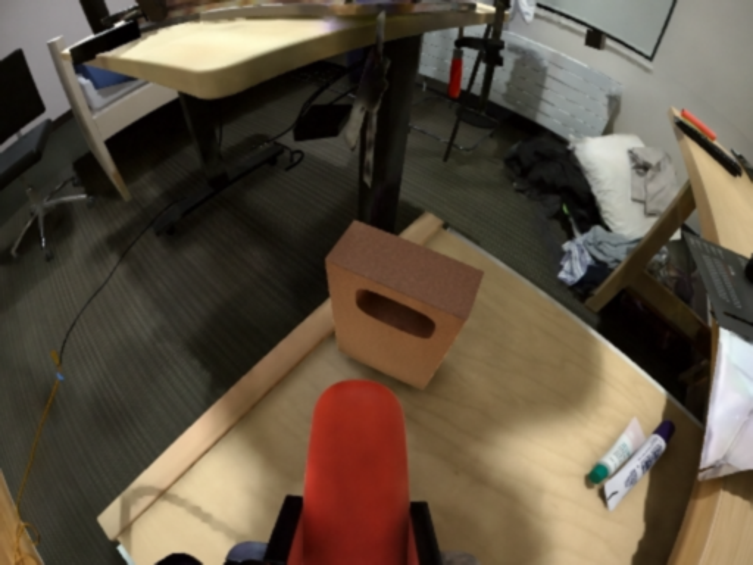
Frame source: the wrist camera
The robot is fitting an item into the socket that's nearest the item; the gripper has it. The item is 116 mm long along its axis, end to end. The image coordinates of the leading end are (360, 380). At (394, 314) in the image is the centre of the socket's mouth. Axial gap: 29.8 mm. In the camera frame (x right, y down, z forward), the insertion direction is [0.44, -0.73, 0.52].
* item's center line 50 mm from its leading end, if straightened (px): (295, 495)
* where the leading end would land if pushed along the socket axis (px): (392, 319)
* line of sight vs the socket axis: 62°

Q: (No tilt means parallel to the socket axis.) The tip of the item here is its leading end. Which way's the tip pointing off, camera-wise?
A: Toward the camera.

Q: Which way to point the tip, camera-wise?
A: Away from the camera.

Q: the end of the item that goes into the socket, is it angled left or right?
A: left

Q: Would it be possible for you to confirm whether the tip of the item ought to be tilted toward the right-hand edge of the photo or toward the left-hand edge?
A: It ought to be tilted toward the right-hand edge.

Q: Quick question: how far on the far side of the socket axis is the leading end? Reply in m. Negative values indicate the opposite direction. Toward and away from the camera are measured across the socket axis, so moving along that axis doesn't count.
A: 0.005
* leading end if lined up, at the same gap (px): (360, 377)
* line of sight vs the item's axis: 84°
